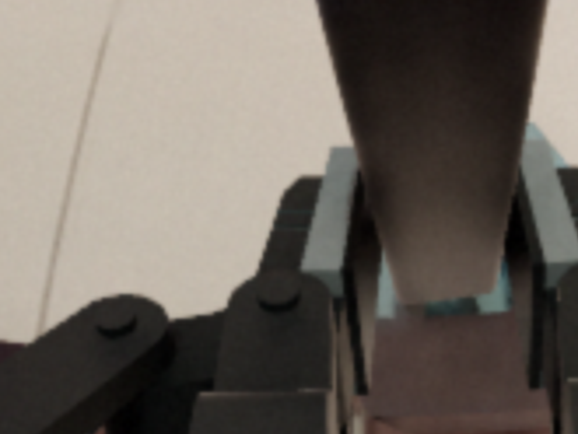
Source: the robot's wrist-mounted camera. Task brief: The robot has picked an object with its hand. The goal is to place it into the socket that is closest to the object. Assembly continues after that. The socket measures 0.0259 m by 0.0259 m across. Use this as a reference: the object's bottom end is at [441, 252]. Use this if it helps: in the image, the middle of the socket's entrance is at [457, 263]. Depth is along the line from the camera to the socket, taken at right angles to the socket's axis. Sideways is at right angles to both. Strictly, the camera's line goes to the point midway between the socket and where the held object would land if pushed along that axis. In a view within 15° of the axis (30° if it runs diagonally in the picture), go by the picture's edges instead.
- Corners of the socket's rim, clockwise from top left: [403, 217], [507, 210], [514, 310], [404, 317]
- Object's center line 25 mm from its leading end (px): [439, 216]
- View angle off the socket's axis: 18°
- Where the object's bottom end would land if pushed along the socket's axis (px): [453, 280]
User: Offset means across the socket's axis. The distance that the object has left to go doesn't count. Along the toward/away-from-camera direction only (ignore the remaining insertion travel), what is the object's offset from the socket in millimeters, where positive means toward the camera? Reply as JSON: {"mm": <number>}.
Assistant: {"mm": 4}
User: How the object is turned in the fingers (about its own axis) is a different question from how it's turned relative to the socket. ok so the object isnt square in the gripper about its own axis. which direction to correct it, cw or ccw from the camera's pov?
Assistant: cw
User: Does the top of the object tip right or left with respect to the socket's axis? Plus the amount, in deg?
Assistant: 6° right
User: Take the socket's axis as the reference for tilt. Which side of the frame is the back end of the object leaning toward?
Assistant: Right
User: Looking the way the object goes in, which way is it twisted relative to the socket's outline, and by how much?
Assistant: Counterclockwise, 6°
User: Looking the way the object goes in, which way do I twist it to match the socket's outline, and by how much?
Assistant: Clockwise, 6°
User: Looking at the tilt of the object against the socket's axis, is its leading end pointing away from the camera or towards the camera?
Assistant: Away
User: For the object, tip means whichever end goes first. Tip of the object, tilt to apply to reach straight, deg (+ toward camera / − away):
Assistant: 4°
